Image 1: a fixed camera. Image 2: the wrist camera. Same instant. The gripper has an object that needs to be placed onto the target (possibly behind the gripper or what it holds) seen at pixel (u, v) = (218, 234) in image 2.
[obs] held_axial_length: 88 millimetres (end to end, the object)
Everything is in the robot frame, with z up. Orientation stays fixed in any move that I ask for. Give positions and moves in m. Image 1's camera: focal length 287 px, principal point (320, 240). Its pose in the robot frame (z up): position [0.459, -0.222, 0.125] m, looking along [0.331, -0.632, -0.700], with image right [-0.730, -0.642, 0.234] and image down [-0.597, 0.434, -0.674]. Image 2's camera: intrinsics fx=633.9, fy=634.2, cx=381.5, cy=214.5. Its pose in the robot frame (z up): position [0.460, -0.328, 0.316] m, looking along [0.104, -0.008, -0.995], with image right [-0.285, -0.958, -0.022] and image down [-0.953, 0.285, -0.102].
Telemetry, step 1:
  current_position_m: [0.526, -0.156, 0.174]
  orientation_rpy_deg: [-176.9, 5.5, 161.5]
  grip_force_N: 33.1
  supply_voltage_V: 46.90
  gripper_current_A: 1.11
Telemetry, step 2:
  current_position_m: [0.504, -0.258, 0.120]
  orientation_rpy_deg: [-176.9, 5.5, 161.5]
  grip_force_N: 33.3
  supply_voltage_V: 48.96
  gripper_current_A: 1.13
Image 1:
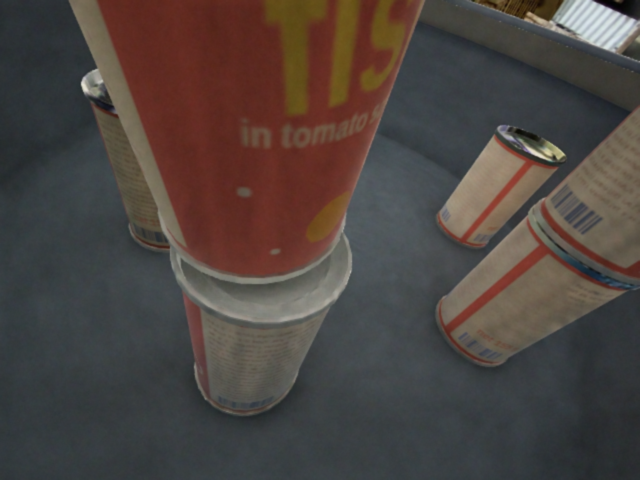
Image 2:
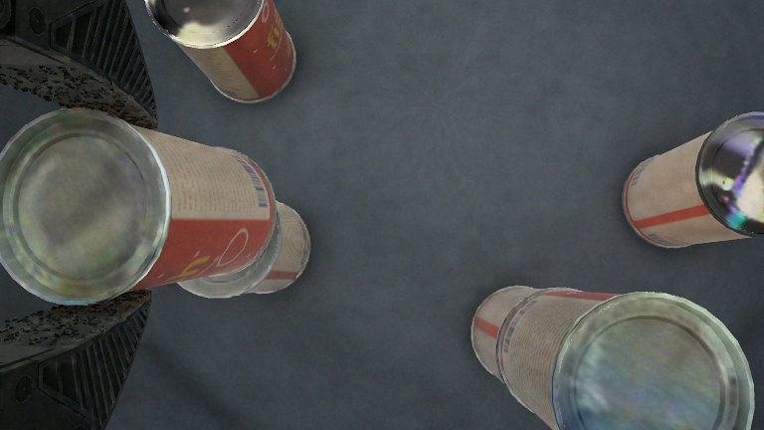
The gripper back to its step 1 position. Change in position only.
[0.022, 0.102, 0.054]
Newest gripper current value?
1.13 A
